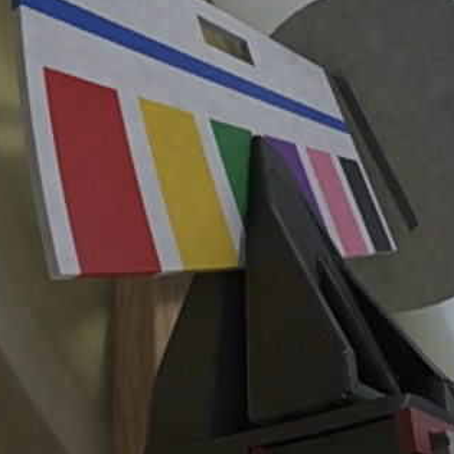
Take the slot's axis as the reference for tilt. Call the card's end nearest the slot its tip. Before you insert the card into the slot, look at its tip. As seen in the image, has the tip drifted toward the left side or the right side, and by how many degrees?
The right side, 6 degrees
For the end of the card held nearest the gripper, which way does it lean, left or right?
left
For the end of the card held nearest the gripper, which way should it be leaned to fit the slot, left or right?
right
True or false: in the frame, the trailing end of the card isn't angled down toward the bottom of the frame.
True
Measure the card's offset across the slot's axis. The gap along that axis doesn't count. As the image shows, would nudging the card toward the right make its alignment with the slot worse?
Yes
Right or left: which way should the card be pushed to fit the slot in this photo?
It should be pushed to the left.
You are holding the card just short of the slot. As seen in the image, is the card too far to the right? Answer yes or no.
Yes
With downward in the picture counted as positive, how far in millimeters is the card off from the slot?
+2.2 mm
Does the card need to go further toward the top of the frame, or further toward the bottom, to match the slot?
Further toward the top
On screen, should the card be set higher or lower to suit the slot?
higher
